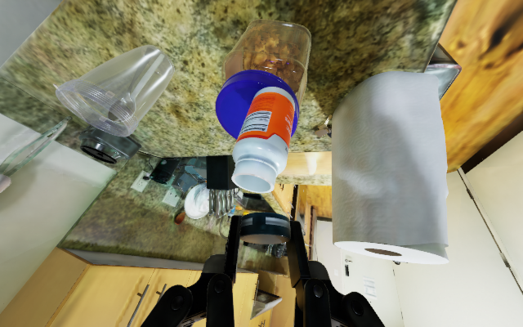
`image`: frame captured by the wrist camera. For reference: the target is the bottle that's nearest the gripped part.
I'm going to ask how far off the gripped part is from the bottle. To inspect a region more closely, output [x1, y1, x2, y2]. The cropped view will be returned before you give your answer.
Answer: [190, 110, 340, 260]
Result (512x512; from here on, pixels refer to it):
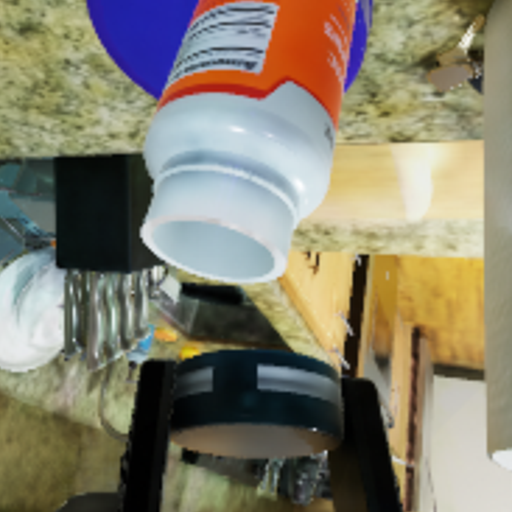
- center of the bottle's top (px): (213, 252)
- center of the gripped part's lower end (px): (255, 376)
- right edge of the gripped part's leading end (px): (337, 382)
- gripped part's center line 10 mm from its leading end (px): (254, 423)
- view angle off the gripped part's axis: 73.2°
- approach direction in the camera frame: [0.22, -0.83, 0.52]
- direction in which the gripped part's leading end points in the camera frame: [0.03, -0.80, 0.60]
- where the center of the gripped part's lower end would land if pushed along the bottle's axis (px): (274, 279)
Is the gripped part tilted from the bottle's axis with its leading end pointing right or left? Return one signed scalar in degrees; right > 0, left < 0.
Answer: -10.2
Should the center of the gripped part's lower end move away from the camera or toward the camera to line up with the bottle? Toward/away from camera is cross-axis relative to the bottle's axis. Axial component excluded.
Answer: toward
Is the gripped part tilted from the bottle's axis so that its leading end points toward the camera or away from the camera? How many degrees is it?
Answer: away, 6.1°
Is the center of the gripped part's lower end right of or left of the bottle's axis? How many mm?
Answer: right, 16.5 mm
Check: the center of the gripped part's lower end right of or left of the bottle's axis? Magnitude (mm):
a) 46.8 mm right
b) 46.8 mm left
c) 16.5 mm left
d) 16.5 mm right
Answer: d
